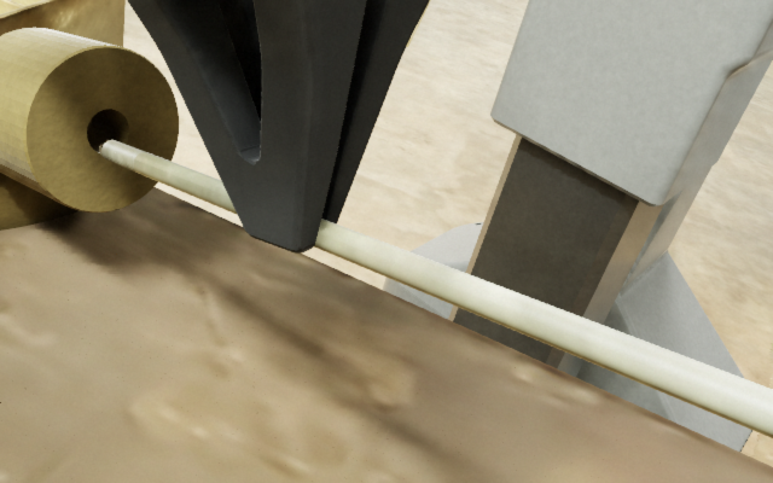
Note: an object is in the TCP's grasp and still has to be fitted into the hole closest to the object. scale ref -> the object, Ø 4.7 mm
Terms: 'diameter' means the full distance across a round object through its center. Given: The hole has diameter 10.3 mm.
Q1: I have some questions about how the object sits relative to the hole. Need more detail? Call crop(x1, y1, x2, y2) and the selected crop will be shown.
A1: crop(40, 100, 170, 230)
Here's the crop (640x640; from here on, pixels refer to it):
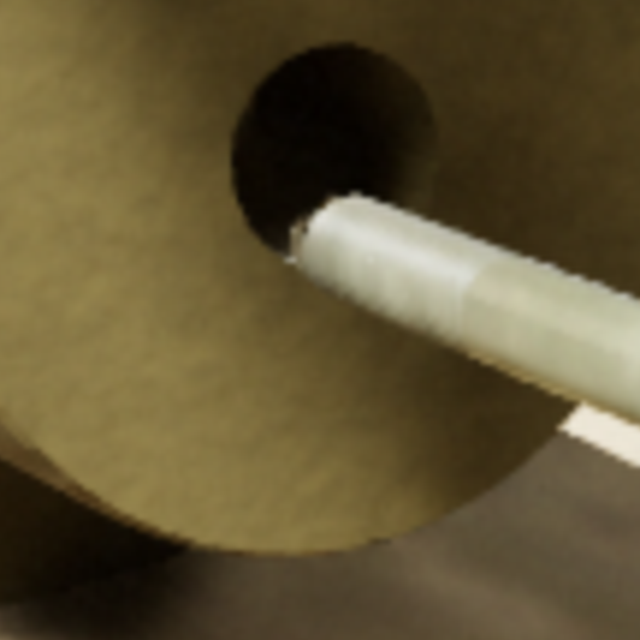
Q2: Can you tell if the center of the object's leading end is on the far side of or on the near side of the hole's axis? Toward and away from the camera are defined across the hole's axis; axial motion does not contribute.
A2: Near side
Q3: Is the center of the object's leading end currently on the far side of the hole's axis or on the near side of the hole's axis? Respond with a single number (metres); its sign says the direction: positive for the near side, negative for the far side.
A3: 0.0018
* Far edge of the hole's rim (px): (430, 195)
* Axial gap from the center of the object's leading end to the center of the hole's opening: 0.0039 m
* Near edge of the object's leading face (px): (279, 220)
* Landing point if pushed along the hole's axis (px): (275, 217)
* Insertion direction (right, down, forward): [-0.75, -0.29, 0.60]
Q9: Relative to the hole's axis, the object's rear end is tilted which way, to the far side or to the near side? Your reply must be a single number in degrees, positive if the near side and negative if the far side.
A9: 3
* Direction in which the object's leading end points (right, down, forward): [-0.72, -0.27, 0.64]
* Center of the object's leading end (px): (321, 236)
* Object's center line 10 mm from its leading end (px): (436, 282)
